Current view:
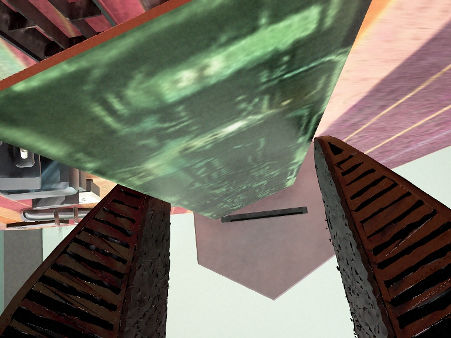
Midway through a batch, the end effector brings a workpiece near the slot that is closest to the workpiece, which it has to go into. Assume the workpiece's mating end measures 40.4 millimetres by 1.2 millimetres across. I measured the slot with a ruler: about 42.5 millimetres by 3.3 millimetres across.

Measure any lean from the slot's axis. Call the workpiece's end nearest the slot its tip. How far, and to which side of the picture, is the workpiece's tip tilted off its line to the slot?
2° to the left
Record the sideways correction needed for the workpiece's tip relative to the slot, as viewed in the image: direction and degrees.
Right, 2°
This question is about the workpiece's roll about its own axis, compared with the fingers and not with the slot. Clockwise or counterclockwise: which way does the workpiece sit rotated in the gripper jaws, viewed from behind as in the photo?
Counterclockwise
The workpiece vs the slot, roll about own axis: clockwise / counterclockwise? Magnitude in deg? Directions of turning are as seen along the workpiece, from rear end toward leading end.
18° counterclockwise
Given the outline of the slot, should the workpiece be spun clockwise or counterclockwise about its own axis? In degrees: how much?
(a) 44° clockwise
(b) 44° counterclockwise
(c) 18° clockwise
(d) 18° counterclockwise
c
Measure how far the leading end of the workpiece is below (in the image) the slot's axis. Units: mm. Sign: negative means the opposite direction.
-5.7
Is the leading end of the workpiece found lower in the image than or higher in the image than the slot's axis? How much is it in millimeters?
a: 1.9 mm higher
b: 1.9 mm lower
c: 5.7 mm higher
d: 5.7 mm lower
c
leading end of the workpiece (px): (253, 201)
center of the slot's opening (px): (263, 214)
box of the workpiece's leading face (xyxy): [214, 182, 293, 220]
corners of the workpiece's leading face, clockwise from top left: (214, 217), (292, 182), (293, 184), (215, 220)
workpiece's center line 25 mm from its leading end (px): (251, 195)
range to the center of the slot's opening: 18.9 cm
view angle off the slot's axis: 4°
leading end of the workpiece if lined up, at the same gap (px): (262, 213)
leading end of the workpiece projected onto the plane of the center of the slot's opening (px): (255, 203)
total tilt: 2°
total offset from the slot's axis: 7.0 mm
